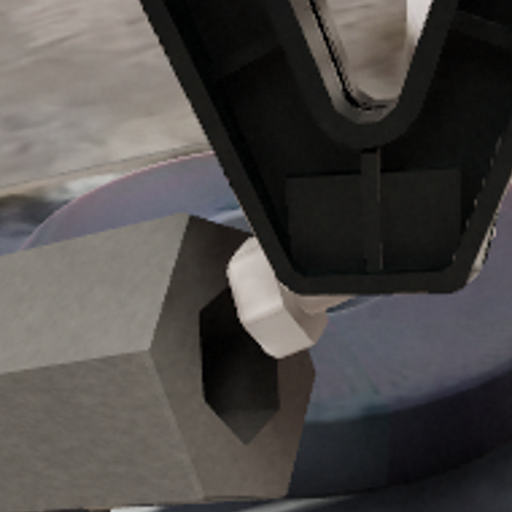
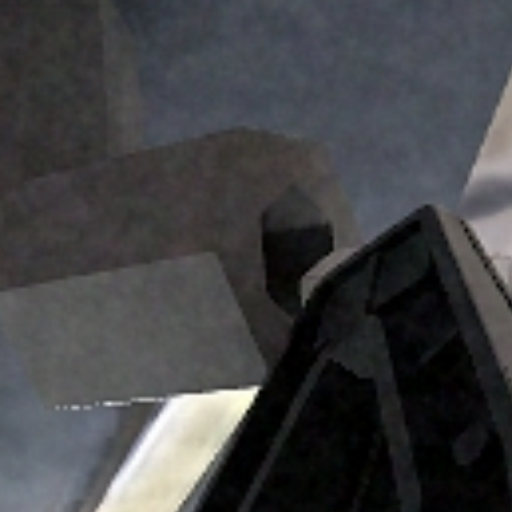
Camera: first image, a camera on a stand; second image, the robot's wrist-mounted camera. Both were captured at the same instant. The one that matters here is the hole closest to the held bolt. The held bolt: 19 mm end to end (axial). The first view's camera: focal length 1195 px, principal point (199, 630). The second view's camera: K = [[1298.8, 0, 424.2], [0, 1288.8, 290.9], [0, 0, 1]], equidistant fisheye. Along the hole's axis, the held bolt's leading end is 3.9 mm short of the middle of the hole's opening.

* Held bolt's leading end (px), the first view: (254, 303)
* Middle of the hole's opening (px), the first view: (241, 363)
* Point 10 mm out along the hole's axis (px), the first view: (346, 348)
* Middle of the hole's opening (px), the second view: (300, 256)
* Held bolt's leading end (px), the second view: (333, 307)
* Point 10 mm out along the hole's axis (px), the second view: (397, 239)
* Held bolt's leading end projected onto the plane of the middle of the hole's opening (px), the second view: (296, 312)
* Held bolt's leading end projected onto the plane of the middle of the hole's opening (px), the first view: (214, 310)
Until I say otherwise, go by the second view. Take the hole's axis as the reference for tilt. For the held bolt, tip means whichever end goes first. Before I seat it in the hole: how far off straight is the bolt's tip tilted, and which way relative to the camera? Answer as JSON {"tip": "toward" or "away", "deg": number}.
{"tip": "away", "deg": 15}
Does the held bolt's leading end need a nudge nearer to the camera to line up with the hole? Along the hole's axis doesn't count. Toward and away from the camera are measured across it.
No
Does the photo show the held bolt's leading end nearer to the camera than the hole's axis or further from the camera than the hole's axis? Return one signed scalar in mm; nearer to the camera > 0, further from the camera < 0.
+2.2
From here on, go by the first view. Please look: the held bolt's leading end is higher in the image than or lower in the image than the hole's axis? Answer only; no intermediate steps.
Higher
